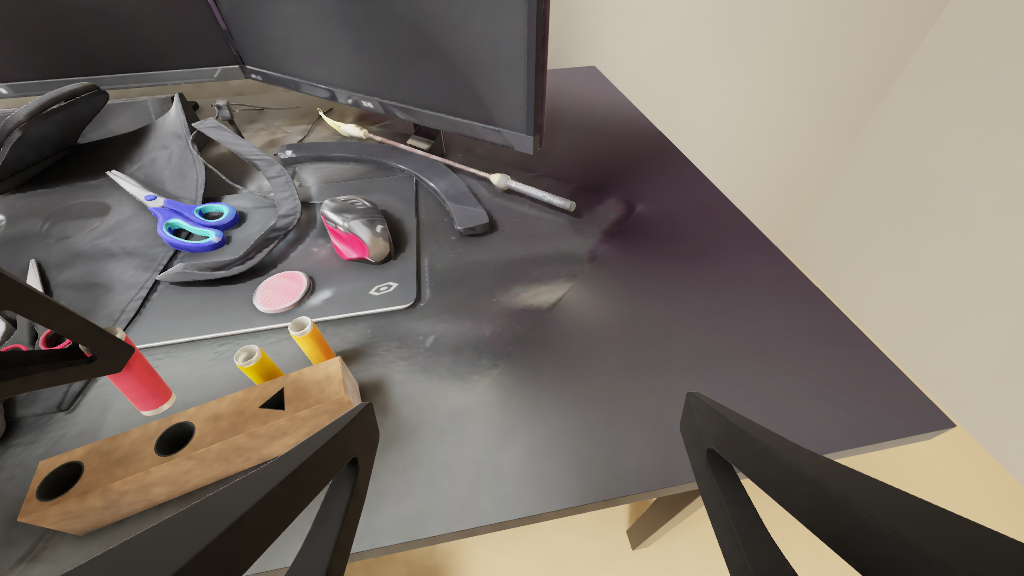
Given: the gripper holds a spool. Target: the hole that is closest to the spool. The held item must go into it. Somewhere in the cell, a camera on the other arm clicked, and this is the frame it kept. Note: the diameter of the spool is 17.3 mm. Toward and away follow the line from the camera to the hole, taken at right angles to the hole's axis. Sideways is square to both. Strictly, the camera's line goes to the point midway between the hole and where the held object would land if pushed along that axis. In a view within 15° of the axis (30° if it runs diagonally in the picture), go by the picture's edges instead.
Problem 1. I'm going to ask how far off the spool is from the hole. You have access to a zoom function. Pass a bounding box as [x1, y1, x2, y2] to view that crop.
[30, 330, 240, 540]
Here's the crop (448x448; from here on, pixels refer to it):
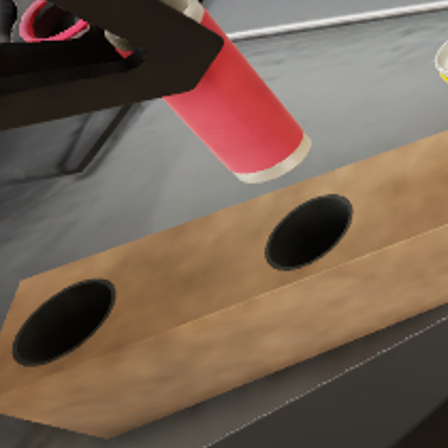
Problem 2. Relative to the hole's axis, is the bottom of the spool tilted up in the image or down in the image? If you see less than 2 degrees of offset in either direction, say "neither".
down
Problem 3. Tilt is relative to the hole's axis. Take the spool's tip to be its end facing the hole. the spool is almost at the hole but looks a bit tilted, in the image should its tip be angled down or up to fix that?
its tip should be angled up.
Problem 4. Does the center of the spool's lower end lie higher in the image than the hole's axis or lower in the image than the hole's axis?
higher
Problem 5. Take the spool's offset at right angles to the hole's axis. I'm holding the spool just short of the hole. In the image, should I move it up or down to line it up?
down
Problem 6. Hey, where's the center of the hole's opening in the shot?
(309, 231)
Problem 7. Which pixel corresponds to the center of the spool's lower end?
(275, 158)
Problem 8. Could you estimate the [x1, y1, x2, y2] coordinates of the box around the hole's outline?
[269, 197, 349, 266]
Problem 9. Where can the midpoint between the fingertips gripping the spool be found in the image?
(189, 56)
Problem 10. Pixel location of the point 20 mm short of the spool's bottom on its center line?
(236, 113)
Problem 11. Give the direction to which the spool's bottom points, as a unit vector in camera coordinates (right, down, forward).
[-0.02, 0.80, 0.60]
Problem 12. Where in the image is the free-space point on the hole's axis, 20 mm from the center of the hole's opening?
(263, 204)
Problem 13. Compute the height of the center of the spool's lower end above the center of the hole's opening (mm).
30.4 mm
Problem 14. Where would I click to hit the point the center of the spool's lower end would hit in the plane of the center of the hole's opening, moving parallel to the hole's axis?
(343, 202)
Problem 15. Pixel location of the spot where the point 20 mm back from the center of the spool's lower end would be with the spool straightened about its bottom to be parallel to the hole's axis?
(223, 124)
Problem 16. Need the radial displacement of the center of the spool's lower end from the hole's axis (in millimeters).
10.4 mm
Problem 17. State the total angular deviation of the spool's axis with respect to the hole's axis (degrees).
10.6 degrees
